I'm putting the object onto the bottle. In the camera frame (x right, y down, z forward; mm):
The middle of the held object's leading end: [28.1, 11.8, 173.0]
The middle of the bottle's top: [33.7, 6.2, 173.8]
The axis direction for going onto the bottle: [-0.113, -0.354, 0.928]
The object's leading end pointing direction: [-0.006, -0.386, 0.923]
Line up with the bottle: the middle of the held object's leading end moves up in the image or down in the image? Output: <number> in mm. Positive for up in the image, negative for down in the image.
5

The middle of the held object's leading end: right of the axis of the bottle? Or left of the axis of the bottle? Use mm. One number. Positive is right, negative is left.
-6

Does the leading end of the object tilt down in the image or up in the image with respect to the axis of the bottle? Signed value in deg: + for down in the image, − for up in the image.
-1.8

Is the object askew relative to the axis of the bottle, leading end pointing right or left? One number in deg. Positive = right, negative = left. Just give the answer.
6.2
